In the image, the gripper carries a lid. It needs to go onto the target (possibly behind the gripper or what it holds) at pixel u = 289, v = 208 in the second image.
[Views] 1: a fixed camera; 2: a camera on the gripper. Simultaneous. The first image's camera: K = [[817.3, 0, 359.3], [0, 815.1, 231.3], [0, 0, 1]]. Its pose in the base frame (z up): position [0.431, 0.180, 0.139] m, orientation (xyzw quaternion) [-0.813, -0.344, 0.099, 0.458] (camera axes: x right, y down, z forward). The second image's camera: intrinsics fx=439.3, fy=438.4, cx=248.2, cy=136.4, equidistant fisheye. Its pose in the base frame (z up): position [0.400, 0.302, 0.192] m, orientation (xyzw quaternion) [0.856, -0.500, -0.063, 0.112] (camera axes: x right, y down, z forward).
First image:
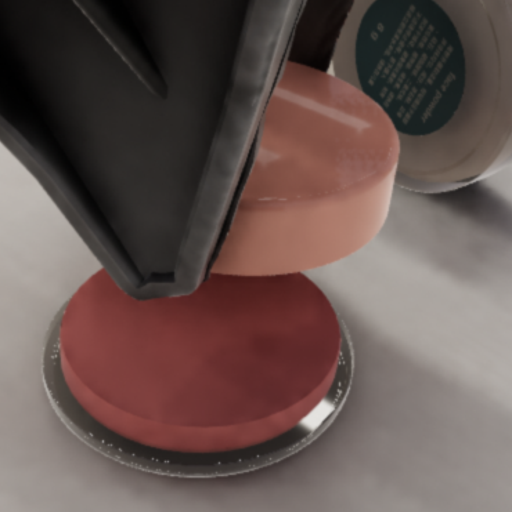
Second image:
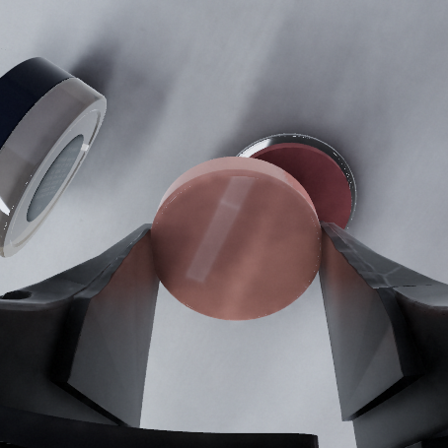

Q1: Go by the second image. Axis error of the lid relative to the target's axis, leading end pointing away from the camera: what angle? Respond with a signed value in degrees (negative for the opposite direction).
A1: 0
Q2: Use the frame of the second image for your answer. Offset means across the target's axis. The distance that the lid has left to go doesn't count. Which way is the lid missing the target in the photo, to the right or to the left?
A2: It's missing it to the left.
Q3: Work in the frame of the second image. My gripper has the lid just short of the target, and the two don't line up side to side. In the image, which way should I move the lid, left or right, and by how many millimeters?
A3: Right, 20 mm
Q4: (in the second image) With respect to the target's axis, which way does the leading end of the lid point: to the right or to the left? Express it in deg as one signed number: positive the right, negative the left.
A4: 0
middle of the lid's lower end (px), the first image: (239, 181)
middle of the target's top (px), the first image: (205, 321)
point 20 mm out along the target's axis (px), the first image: (211, 228)
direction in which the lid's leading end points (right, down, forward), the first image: [-0.16, 0.81, 0.57]
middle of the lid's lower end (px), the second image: (236, 234)
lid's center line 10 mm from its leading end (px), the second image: (236, 248)
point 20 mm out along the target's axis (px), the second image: (294, 232)
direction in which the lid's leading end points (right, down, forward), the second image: [-0.01, -0.25, 0.97]
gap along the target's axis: 18 mm
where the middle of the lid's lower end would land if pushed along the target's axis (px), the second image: (237, 212)
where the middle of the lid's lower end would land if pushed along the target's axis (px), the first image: (232, 257)
